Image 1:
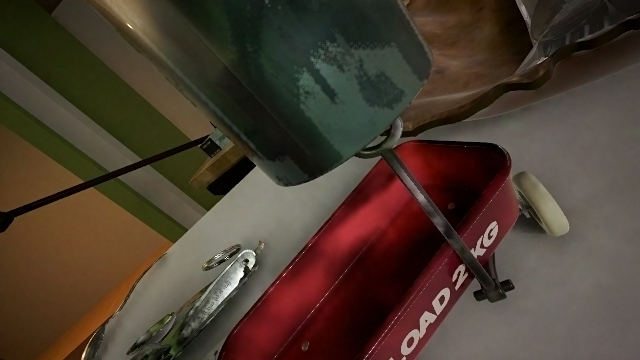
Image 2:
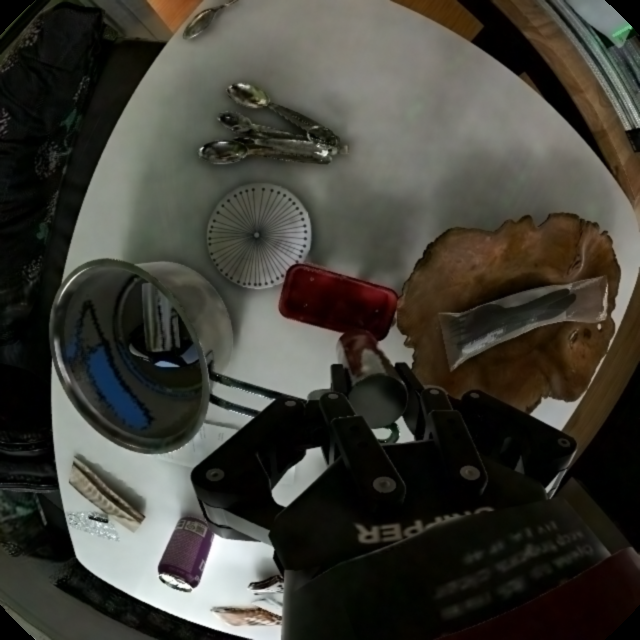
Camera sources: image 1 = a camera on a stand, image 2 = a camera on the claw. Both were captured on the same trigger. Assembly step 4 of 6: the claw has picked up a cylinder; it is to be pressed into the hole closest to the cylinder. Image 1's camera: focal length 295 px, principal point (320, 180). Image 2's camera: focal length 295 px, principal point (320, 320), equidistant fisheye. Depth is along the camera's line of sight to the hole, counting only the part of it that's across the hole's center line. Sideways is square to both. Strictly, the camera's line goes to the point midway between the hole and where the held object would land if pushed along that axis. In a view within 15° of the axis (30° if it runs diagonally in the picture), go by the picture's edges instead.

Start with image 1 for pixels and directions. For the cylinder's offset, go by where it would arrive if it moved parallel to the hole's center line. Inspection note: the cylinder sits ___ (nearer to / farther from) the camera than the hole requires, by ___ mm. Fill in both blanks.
Nearer to, 19.9 mm
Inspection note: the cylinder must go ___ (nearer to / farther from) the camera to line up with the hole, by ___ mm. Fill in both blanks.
Farther from, 19.9 mm
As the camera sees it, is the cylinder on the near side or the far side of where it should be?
the near side
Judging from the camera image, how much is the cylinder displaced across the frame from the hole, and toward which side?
21.9 mm toward the right
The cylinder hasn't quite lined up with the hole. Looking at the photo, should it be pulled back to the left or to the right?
It should be pulled back to the left.
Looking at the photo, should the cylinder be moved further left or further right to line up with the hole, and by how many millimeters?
Further left, 21.9 mm
